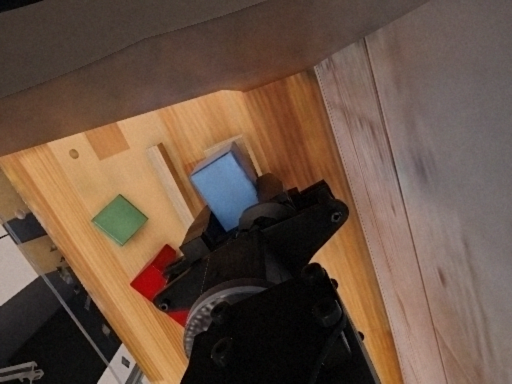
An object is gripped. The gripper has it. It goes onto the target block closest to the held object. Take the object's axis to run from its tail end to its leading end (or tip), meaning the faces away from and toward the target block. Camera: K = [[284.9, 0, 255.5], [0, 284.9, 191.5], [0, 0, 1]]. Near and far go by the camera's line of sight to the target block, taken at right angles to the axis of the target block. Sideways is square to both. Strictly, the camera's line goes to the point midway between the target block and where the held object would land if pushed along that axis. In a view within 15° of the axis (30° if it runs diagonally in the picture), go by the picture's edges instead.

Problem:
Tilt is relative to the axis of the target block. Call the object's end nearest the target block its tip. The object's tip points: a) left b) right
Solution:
a

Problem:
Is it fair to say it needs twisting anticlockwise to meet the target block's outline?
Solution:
No

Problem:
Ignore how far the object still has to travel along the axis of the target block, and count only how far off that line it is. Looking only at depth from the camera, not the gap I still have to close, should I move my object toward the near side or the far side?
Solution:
Toward the near side.

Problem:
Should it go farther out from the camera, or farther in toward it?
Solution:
Farther in toward the camera, 2.6 mm.

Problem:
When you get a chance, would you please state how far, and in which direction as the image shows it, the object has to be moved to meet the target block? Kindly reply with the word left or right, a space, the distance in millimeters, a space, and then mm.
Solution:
left 1.1 mm

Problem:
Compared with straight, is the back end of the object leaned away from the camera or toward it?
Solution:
Toward the camera

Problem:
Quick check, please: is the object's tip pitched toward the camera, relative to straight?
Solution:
No

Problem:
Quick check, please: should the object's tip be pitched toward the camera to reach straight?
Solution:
Yes
